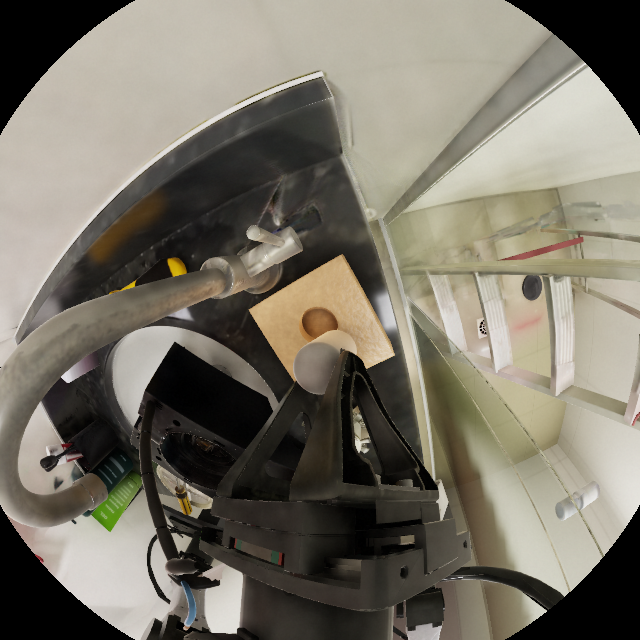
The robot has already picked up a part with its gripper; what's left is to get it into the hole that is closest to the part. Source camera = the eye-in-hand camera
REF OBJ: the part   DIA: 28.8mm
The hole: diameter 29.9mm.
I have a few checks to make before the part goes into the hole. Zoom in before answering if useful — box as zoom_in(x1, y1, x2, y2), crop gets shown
zoom_in(260, 260, 420, 420)
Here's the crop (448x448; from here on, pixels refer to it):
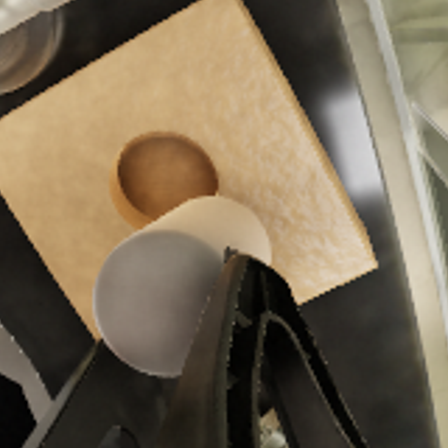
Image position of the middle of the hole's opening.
(162, 185)
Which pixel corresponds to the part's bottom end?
(214, 251)
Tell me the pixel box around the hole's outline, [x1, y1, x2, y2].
[108, 131, 218, 237]
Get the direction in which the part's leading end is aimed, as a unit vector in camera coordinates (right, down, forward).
[0.26, -0.09, 0.96]
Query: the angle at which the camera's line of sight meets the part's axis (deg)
16
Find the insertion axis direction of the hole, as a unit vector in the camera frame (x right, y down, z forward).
[0.14, -0.27, 0.95]
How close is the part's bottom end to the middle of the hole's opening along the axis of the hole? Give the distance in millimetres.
15.9 mm
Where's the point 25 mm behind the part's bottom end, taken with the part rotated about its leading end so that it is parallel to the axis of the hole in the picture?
(205, 294)
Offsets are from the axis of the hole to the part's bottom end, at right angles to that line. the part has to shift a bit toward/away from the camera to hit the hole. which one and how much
toward, 7.0 mm
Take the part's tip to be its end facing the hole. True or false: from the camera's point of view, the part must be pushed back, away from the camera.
False
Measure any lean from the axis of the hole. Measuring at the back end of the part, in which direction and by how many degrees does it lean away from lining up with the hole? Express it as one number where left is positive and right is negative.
+10°
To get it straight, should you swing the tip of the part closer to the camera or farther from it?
closer
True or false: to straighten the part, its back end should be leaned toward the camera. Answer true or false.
false
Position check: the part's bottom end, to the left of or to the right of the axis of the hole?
Right
